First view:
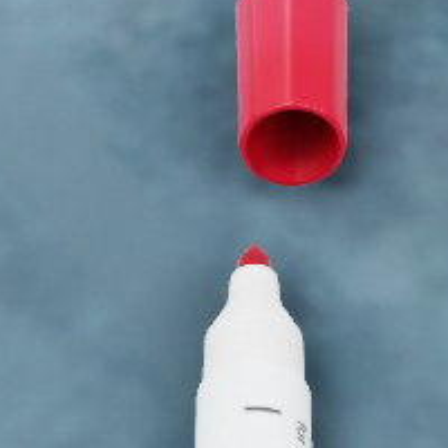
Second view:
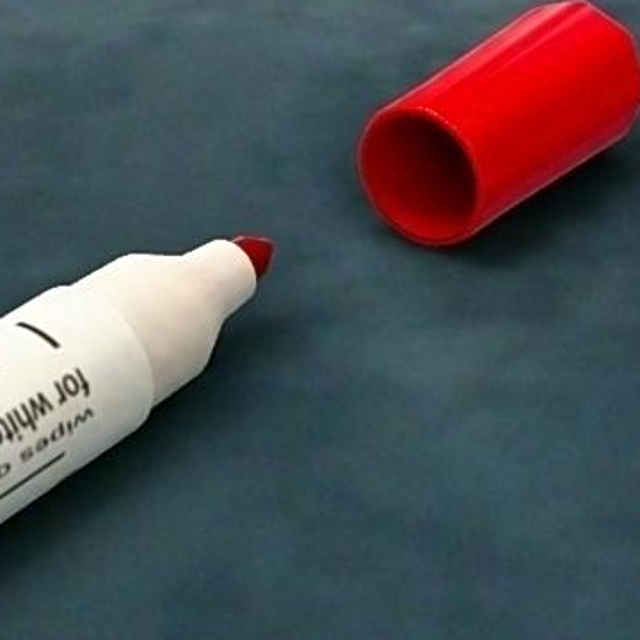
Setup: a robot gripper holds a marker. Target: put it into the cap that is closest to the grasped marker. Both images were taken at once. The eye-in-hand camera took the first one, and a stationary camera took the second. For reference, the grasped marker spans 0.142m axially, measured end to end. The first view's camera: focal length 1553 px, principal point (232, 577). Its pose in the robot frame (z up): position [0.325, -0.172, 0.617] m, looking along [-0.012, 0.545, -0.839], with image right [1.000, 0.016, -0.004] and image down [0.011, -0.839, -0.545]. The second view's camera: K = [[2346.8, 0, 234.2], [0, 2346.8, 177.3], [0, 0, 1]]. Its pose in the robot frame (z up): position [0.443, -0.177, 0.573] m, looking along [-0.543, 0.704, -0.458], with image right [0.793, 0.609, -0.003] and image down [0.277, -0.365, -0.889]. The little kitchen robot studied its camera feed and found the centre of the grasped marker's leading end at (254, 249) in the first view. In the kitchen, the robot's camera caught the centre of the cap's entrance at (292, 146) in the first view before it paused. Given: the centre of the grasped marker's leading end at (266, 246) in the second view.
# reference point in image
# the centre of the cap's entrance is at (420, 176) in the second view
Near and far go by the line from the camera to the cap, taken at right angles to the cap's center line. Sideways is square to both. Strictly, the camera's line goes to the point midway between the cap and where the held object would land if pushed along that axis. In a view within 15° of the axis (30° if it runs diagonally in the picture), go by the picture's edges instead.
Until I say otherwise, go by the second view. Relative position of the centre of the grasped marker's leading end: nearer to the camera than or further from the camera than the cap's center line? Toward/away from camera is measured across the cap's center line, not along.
further
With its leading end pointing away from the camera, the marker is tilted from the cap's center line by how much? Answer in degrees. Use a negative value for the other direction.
0
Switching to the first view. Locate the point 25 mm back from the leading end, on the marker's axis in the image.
(253, 390)
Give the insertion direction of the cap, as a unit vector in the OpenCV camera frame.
[0.02, -0.84, 0.54]
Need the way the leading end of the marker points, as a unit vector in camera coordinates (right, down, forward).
[0.01, -0.84, 0.55]
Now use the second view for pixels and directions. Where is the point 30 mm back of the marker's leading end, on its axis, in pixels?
(61, 379)
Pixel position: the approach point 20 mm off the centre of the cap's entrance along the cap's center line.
(302, 254)
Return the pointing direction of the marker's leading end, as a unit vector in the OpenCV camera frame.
[0.60, -0.36, 0.71]
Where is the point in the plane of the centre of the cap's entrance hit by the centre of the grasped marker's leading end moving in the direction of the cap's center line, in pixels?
(376, 176)
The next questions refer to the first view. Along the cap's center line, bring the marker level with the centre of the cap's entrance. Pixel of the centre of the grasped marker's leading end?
(255, 155)
